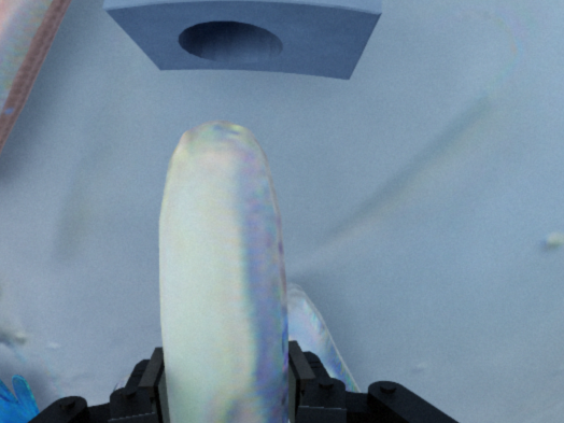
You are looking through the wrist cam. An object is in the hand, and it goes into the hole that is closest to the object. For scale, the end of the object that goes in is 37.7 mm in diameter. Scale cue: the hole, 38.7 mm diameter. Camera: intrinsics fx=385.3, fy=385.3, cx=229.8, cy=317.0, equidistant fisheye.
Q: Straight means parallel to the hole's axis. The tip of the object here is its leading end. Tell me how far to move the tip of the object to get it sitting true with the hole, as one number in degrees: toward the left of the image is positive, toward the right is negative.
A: -7.1°
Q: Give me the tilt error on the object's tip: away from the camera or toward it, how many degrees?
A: Away from the camera, 6.1°
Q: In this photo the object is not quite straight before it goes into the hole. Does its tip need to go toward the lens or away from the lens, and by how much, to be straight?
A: Toward the lens, 6.1°
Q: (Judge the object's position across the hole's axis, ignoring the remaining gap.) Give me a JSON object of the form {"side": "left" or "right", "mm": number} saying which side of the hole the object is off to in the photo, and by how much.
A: {"side": "left", "mm": 2}
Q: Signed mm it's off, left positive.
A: 2 mm
